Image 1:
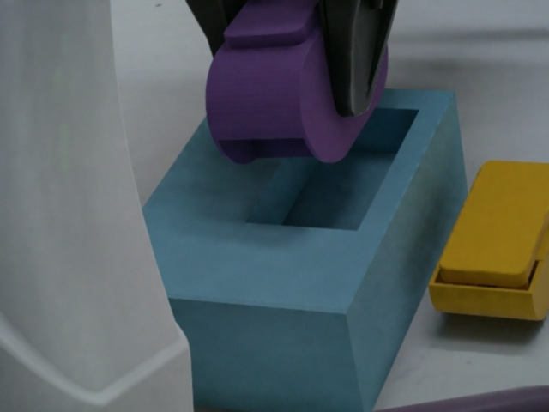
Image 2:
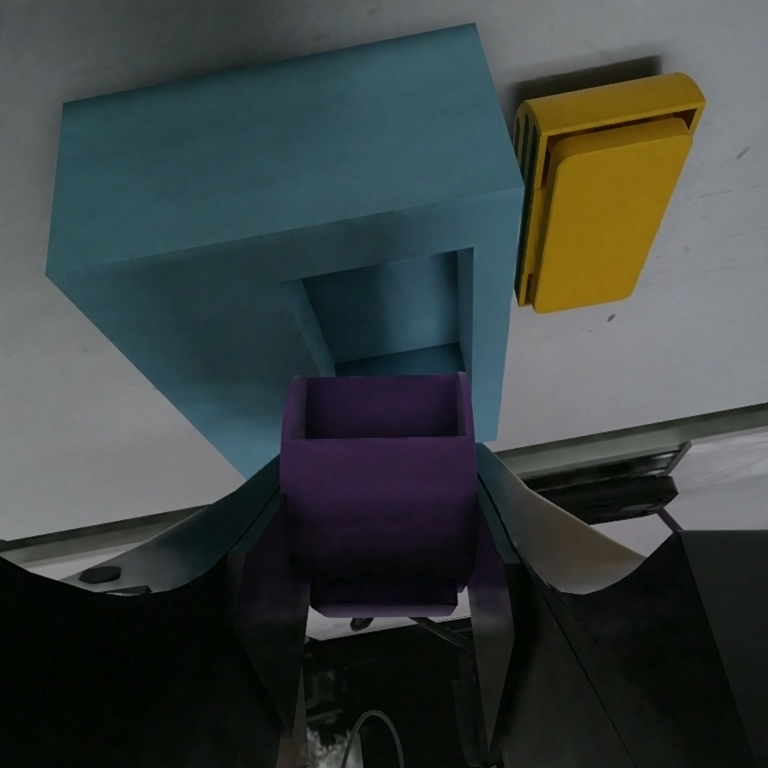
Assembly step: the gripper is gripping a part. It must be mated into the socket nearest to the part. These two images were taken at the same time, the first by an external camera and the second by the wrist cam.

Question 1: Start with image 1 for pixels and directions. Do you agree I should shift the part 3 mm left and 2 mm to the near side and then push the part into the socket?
No. That move goes the wrong way. Tilt the part's back end 8° right, pivoting on its leading end. Roll it 4° counterclockwise, as seen from its back end. Move the part 3 mm right and 2 mm to the near side. Then push it straight in.
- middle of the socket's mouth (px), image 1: (335, 164)
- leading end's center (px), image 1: (317, 128)
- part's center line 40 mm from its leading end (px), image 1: (279, 18)
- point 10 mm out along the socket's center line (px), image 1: (330, 137)
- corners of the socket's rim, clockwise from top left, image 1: (315, 105), (419, 109), (357, 230), (245, 222)
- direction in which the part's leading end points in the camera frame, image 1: [0.30, 0.79, 0.53]
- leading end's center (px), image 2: (383, 404)
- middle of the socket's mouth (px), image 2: (393, 351)
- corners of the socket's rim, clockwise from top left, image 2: (278, 282), (473, 246), (471, 398), (340, 421)
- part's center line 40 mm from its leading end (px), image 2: (385, 596)
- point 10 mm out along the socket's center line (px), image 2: (400, 390)
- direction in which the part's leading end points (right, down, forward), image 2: [-0.01, -0.92, 0.40]
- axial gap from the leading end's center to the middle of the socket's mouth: 13 mm
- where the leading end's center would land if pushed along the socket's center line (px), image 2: (376, 353)
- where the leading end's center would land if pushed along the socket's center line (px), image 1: (324, 162)
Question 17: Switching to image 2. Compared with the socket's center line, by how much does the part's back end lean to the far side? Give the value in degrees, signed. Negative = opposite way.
3
